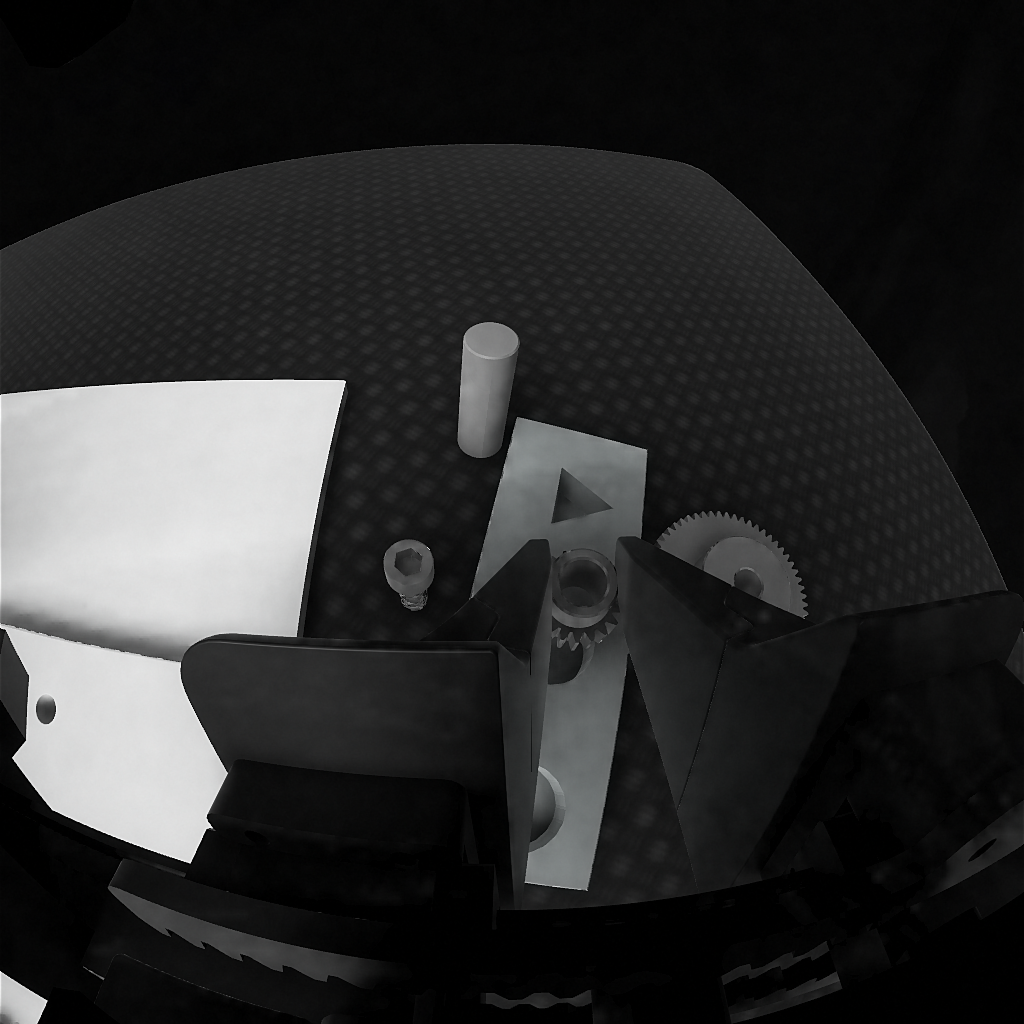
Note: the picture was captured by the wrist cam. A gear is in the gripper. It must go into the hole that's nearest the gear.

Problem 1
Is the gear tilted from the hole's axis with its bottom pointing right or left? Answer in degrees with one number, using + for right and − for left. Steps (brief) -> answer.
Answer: Bottom at (573, 606)
20 mm back along its center line: (583, 582)
If it were straight, that would be at (594, 576)
The difference has a component of 11.6 px left
At about 4.5 px/mm, that's 11.6 / 4.5 = 2.6 mm
Its upper end leans asin(2.6 / 20) = 7° that way, so its bottom points right
Answer: 7
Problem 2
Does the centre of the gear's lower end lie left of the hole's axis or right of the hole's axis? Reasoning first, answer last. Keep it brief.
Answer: Bottom at (573, 606), hole at (550, 640)
Gap along the axis ≈ 10.2 mm
Pushed straight in, it lands at (565, 618)
Its miss has a component of 14.9 px right
Scale that way ≈ 3.69 px/mm
Offset = 14.9 / 3.69 = 4.0 mm
Answer: right
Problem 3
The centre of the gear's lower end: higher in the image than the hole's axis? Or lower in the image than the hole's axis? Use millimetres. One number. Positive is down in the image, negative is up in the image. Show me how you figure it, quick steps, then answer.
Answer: Bottom at (573, 606), hole at (550, 640)
Gap along the axis ≈ 10.2 mm
Pushed straight in, it lands at (565, 618)
Its miss has a component of 22.2 px up in the image
Scale that way ≈ 3.6 px/mm
Offset = 22.2 / 3.6 = 6.2 mm
Answer: -6.2
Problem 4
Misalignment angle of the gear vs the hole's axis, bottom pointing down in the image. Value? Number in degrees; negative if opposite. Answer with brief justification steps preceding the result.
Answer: Bottom at (573, 606)
20 mm back along its center line: (583, 582)
If it were straight, that would be at (594, 576)
The difference has a component of 6.1 px down in the image
At about 4.35 px/mm, that's 6.1 / 4.35 = 1.4 mm
Its upper end leans asin(1.4 / 20) = 4° that way, so its bottom points up in the image
Answer: -4
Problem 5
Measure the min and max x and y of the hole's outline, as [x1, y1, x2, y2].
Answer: [505, 597, 594, 684]
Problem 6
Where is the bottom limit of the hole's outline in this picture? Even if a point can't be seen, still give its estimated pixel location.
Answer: (552, 684)
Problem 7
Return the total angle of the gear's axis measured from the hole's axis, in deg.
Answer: 8 degrees
